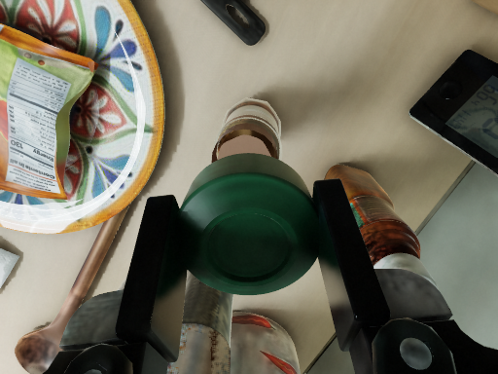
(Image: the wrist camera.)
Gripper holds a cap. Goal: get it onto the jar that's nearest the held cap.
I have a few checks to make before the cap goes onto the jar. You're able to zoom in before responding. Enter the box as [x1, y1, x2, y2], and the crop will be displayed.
[130, 40, 340, 250]
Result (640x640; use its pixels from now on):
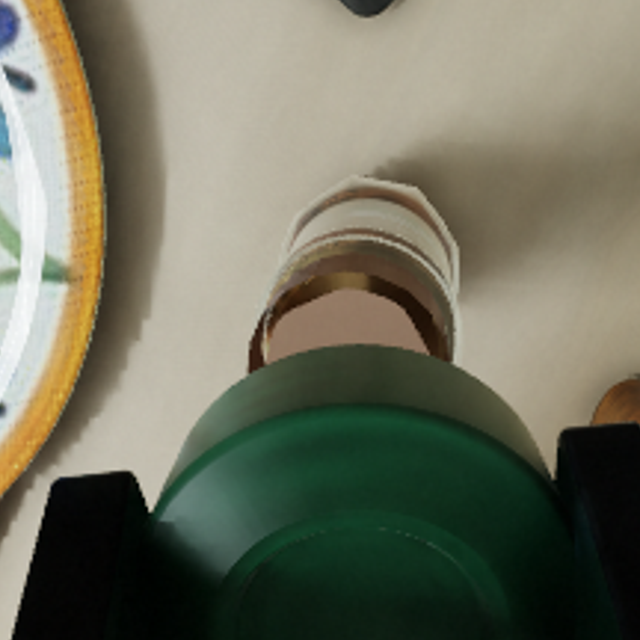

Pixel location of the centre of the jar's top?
(346, 373)

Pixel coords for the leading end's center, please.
(359, 521)

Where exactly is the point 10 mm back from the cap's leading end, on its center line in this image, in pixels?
(360, 576)

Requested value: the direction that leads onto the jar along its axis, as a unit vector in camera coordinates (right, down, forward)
[0.05, -0.38, 0.92]

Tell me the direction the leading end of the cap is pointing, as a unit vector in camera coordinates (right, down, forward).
[0.00, -0.46, 0.89]

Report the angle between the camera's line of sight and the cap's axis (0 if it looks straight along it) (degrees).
31.8

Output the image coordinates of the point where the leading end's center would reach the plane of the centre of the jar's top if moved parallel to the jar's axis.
(379, 346)

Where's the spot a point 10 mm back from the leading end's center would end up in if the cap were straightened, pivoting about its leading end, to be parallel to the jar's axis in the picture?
(354, 568)

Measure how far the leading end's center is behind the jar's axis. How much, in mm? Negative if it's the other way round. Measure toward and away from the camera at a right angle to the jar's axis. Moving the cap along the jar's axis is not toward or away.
-5.7

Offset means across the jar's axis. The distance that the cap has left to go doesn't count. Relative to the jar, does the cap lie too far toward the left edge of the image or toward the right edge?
It lies too far toward the right edge.

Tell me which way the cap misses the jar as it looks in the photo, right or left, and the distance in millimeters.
Right, 4.9 millimeters

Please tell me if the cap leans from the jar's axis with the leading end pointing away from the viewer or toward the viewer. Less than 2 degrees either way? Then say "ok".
toward

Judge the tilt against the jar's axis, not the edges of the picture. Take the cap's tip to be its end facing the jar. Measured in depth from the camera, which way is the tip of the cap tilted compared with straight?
Toward the camera
